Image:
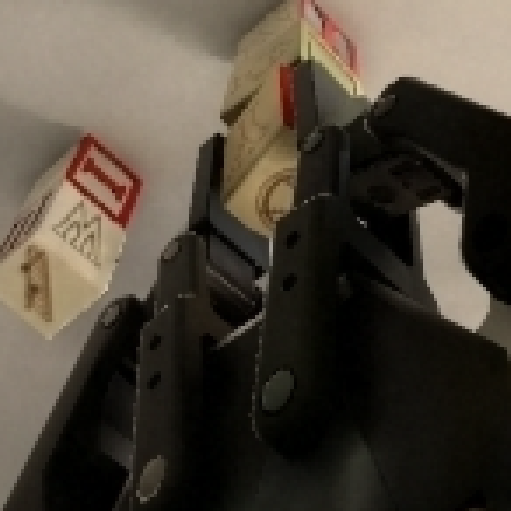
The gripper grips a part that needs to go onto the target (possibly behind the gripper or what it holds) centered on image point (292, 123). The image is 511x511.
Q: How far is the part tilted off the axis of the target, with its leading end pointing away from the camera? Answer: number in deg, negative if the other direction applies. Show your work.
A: If it were straight, the part would be seen about 30° from end-on
It's seen about 33° from end-on
Its back end leans 33 - 30 = 3° away from the camera, so its leading end points toward the camera
=> -3
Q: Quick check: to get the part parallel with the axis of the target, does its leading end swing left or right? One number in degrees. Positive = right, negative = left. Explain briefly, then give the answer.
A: Leading end at [293, 126]
10 mm back along its center line: [295, 147]
If it were straight, that would be at [292, 145]
The difference has a component of 2.8 px right
At about 3.71 px/mm, that's 2.8 / 3.71 = 0.8 mm
Its back end leans asin(0.8 / 10) = 5° that way, so its leading end points left
=> +5
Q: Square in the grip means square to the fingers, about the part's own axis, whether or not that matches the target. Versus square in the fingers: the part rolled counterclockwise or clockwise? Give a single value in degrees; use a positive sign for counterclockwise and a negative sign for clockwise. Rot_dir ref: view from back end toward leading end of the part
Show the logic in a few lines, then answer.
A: Across its leading end, its midline runs from [249, 101] to [336, 150]
Square in the fingers, that would run from [257, 93] to [328, 158]
So it's rolled about 14° counterclockwise
=> +14
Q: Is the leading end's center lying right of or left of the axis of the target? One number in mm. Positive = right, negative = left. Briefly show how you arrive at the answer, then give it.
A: Leading end at [293, 126], target at [292, 123]
Gap along the axis ≈ 2.3 mm
Pushed straight on, it lands at [293, 122]
Its miss has a component of 0.8 px right
Scale that way ≈ 3.5 px/mm
Offset = 0.8 / 3.5 = 0.2 mm
=> +0.2
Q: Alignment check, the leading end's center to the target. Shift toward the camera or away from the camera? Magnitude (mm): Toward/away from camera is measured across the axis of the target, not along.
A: Away, 0.4 mm
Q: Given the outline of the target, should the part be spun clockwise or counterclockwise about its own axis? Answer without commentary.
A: Clockwise
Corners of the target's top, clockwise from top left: [217, 118], [300, 54], [368, 129], [285, 188]
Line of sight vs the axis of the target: 30 degrees
